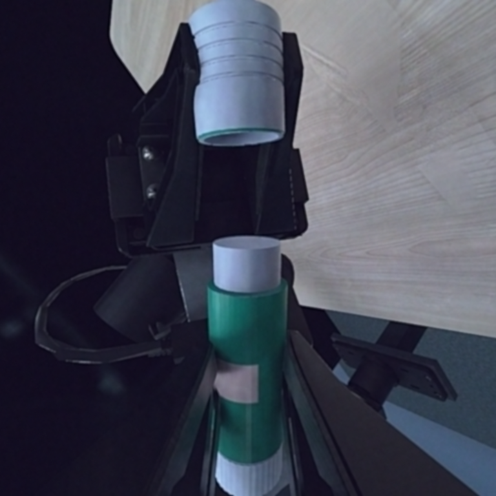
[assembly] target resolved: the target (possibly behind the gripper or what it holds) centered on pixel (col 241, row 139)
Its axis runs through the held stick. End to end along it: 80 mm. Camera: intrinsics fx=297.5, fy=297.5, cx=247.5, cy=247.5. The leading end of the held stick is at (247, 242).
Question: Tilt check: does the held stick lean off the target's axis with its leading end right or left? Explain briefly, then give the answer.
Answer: Leading end at (247, 242)
50 mm back along its center line: (247, 391)
If it were straight, that would be at (256, 392)
The difference has a component of 8.2 px left
At about 3.04 px/mm, that's 8.2 / 3.04 = 2.7 mm
Its rear end leans asin(2.7 / 50) = 3° that way, so its leading end points right
=> Right
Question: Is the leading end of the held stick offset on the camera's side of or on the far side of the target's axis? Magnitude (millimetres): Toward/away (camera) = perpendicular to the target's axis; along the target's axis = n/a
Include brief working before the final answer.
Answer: Leading end at (247, 242), target at (241, 139)
Gap along the axis ≈ 29.3 mm
Pushed straight in, it lands at (241, 137)
Its miss has a component of 2.0 px towards the camera
Scale that way ≈ 0.58 px/mm
Offset = 2.0 / 0.58 = 3.4 mm
=> Camera's side, 3.4 mm
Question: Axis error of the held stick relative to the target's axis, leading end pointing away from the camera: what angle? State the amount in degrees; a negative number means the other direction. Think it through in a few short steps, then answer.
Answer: If it were straight, the held stick would be seen about 100° from end-on
It's seen about 101° from end-on
Its rear end leans 101 - 100 = 1° away from the camera, so its leading end points towards the camera
=> -1
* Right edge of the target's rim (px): (278, 137)
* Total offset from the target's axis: 3.4 mm
